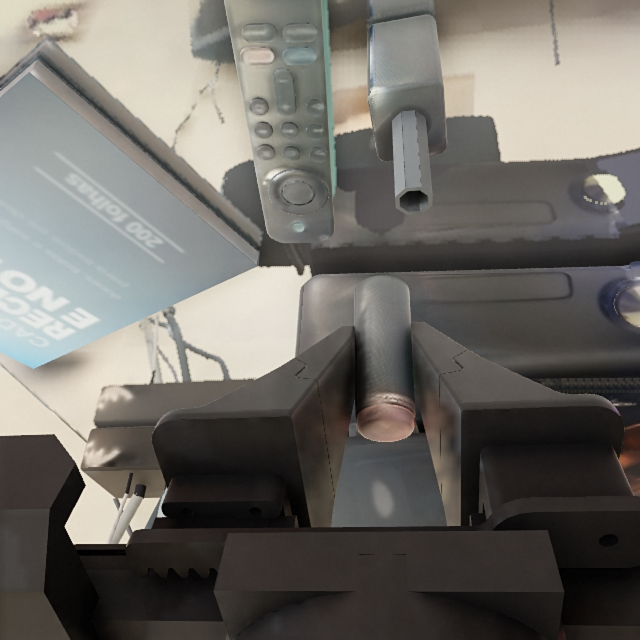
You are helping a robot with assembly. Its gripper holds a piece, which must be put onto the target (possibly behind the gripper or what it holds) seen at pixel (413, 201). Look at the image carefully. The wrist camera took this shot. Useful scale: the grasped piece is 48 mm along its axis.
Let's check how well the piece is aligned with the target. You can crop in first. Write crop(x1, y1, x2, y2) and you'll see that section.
crop(230, 140, 570, 480)
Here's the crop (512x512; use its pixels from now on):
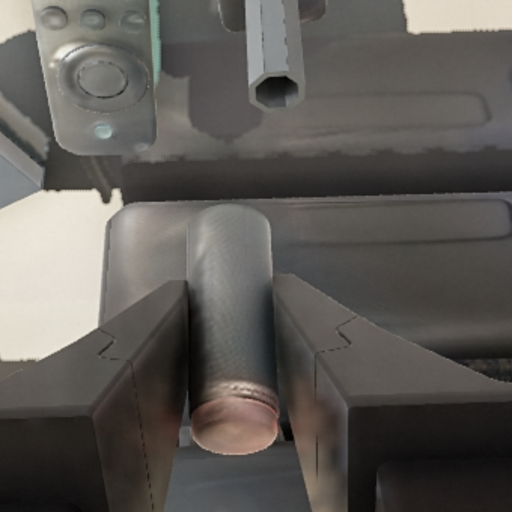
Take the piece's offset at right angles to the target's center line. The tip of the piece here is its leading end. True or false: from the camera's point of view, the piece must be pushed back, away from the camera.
False
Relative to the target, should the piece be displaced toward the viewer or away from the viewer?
Toward the viewer
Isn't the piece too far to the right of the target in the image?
No
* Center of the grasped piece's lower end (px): [228, 230]
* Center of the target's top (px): [277, 92]
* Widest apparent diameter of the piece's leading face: 83 px
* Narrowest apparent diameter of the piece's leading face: 51 px
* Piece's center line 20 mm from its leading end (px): [230, 310]
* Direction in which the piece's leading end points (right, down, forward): [0.04, -0.81, 0.59]
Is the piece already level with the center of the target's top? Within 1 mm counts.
No
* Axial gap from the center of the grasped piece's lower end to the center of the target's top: 31.6 mm
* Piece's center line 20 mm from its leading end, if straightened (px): [230, 311]
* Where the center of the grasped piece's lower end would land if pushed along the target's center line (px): [226, 120]
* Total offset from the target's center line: 13.8 mm
